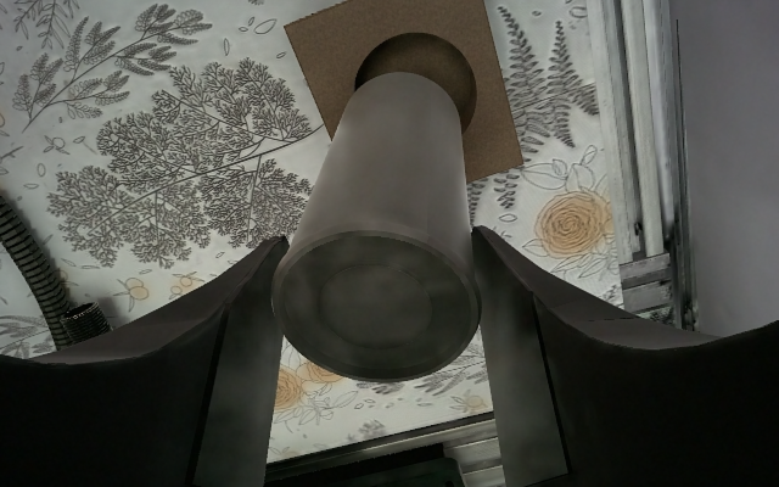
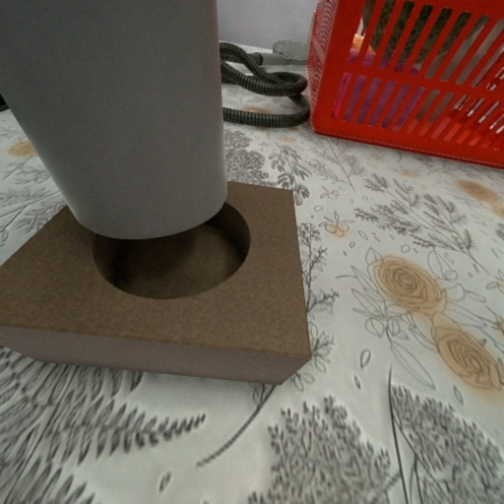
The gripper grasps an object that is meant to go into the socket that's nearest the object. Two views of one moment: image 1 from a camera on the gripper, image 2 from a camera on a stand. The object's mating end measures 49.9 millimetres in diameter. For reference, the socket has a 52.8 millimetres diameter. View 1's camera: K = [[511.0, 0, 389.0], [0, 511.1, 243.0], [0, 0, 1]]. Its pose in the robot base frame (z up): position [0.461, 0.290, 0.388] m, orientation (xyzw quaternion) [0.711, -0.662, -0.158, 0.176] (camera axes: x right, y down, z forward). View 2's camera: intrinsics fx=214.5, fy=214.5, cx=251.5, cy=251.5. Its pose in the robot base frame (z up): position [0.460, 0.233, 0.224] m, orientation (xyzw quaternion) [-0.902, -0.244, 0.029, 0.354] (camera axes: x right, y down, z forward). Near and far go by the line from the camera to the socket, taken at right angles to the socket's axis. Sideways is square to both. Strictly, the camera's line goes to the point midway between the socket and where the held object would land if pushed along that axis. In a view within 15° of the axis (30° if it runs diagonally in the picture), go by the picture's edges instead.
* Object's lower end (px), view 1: [401, 130]
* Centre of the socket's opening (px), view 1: [414, 99]
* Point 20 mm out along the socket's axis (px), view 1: [417, 110]
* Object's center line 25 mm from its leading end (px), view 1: [397, 156]
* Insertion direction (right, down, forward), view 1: [-0.01, -0.46, 0.89]
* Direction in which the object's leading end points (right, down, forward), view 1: [0.08, -0.58, 0.81]
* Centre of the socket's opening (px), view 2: [178, 233]
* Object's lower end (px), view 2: [158, 198]
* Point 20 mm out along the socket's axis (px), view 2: [168, 184]
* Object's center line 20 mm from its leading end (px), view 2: [141, 138]
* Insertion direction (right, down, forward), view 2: [-0.12, 0.65, 0.75]
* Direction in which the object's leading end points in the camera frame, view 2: [-0.02, 0.75, 0.66]
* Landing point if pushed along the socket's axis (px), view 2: [162, 213]
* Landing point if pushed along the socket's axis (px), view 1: [400, 126]

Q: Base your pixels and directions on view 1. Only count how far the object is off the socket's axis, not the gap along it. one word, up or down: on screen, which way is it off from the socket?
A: down

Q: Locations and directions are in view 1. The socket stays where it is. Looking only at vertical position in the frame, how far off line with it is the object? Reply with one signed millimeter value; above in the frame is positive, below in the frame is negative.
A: -11 mm

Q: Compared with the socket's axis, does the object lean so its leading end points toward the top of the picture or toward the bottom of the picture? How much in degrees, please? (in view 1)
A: 8 deg up

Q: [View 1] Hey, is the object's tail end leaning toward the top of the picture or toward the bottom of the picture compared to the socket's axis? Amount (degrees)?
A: 8 deg down

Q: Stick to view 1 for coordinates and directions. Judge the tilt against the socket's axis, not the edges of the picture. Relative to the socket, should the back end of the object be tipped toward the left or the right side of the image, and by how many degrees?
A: Toward the right side, 5 degrees

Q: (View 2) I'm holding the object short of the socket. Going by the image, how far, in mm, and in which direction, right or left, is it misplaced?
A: 4 mm, left

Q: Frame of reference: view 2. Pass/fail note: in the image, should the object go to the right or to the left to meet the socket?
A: To the right

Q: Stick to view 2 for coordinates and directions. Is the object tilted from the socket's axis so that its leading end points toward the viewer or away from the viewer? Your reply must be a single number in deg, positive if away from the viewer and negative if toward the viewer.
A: -9

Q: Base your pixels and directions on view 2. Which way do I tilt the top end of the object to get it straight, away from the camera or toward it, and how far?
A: Toward the camera, 9 degrees
